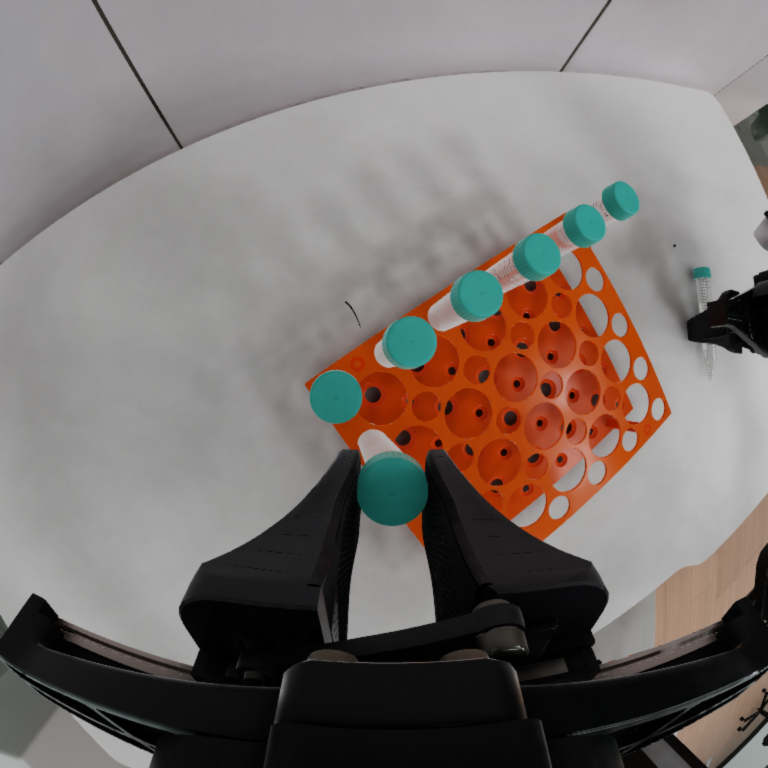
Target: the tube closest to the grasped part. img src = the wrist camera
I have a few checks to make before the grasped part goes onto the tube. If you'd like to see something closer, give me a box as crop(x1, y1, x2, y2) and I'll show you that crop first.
crop(320, 420, 450, 550)
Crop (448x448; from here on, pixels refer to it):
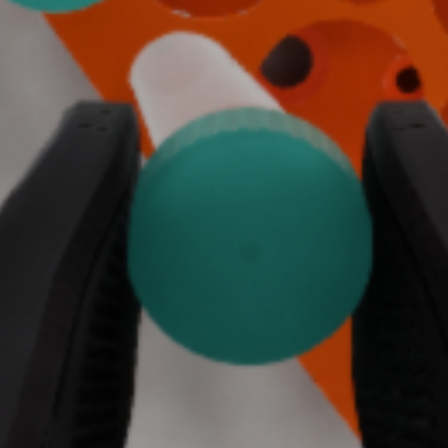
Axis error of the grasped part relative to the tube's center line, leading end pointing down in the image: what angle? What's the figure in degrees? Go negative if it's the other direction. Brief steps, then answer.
Leading end at [248, 224]
10 mm back along its center line: [250, 250]
If it were straight, that would be at [264, 257]
The difference has a component of 6.8 px up in the image
At about 11.6 px/mm, that's 6.8 / 11.6 = 0.6 mm
Its tail end leans asin(0.6 / 10) = 3° that way, so its leading end points down in the image
Answer: 3
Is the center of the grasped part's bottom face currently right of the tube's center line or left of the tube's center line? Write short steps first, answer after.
Leading end at [248, 224], tube at [243, 174]
Gap along the axis ≈ 33.4 mm
Pushed straight on, it lands at [207, 143]
Its miss has a component of 36.6 px left
Scale that way ≈ 8.74 px/mm
Offset = 36.6 / 8.74 = 4.2 mm
Answer: Left
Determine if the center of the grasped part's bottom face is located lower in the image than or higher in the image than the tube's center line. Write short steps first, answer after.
Leading end at [248, 224], tube at [243, 174]
Gap along the axis ≈ 33.4 mm
Pushed straight on, it lands at [207, 143]
Its miss has a component of 32.0 px up in the image
Scale that way ≈ 8.51 px/mm
Offset = 32.0 / 8.51 = 3.8 mm
Answer: Higher
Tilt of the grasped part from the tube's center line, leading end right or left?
Right
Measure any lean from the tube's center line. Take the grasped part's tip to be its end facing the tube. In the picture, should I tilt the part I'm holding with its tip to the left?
Yes
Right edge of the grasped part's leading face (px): [367, 222]
